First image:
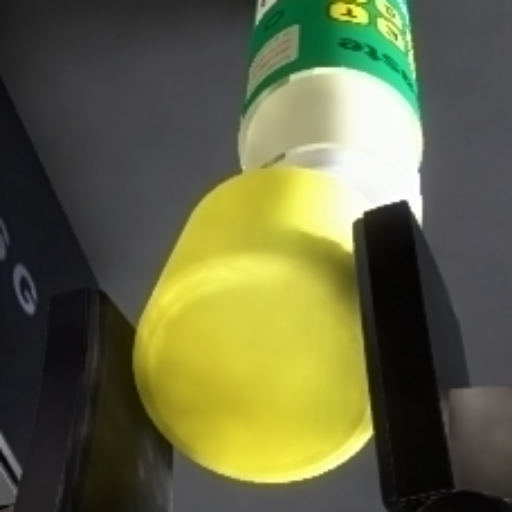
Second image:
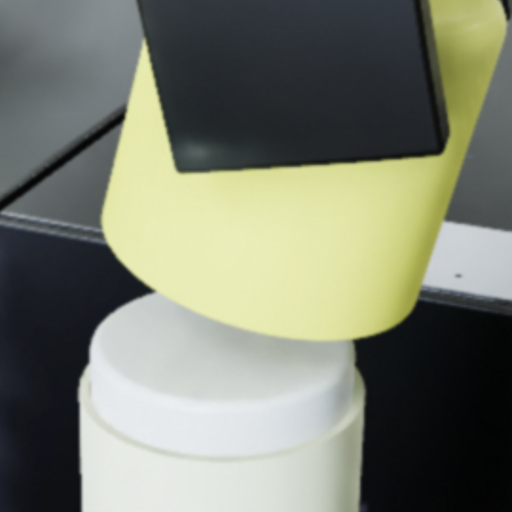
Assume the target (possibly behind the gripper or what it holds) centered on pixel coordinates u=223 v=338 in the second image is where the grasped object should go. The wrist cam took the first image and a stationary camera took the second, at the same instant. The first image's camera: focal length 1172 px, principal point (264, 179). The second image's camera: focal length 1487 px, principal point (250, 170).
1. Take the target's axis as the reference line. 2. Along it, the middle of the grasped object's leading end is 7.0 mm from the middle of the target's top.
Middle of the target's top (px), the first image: (329, 241)
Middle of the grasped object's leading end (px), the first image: (287, 270)
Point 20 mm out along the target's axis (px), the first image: (328, 333)
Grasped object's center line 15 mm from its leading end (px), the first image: (273, 320)
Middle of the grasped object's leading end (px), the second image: (260, 250)
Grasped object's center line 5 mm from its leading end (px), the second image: (274, 204)
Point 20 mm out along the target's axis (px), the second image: (225, 137)
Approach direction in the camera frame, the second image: [-0.02, 0.93, 0.36]
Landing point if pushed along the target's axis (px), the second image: (259, 316)
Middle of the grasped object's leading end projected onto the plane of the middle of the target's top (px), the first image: (289, 240)

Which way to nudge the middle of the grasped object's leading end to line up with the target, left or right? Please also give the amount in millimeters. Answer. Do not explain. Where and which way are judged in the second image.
Left, 3 mm

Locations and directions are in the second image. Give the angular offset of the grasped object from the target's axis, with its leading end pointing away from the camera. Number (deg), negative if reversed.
4

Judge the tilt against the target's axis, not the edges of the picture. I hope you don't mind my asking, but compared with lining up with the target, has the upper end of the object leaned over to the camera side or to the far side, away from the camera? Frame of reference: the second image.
Camera side

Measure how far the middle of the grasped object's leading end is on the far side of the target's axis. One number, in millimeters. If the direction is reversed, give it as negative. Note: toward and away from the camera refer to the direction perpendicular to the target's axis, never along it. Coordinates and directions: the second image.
5

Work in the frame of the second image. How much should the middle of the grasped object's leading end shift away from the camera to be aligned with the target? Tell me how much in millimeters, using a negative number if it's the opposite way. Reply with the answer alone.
-5
